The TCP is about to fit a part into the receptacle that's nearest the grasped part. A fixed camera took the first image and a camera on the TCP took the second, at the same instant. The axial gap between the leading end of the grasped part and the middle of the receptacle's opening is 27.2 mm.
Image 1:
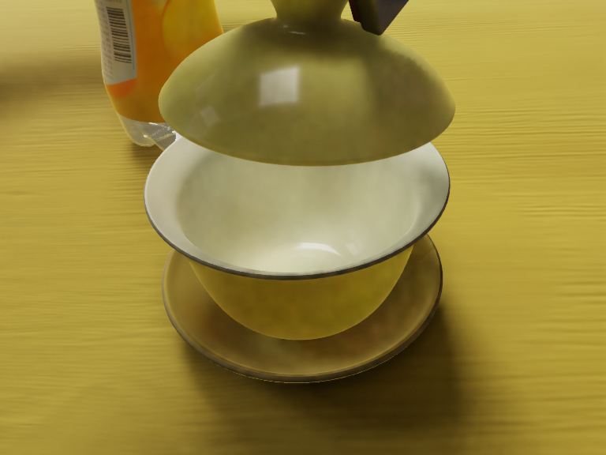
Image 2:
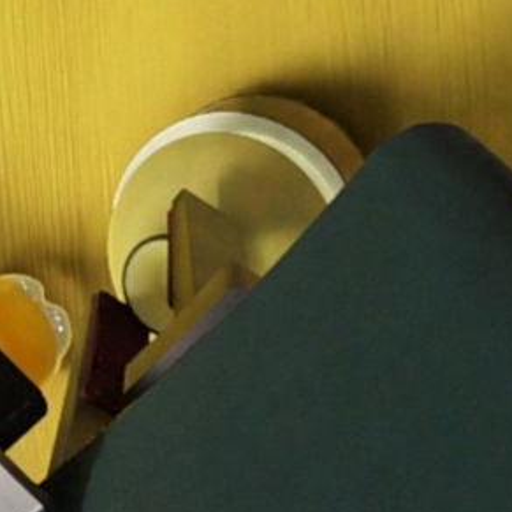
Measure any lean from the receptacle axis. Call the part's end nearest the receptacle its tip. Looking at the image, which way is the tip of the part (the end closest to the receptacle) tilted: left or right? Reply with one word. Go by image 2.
right

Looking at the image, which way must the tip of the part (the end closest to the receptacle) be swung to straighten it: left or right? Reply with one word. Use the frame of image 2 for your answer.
left

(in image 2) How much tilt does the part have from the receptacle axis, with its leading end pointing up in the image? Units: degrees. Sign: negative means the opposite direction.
-3

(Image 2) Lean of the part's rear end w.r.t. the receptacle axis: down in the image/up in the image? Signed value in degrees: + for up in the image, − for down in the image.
3

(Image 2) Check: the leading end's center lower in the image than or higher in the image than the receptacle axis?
Higher

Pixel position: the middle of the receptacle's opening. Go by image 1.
(296, 170)

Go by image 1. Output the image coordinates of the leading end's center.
(307, 96)

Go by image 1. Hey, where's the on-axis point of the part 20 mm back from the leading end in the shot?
(308, 15)

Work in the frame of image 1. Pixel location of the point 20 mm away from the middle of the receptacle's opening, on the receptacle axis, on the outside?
(292, 110)

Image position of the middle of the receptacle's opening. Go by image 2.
(228, 246)

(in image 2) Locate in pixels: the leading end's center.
(218, 259)

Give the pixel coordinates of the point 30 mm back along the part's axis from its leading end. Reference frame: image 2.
(169, 287)

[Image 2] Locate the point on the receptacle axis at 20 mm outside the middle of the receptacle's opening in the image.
(207, 264)

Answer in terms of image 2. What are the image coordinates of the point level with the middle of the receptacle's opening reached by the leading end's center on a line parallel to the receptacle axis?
(246, 235)

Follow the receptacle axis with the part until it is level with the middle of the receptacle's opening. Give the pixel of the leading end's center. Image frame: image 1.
(310, 182)
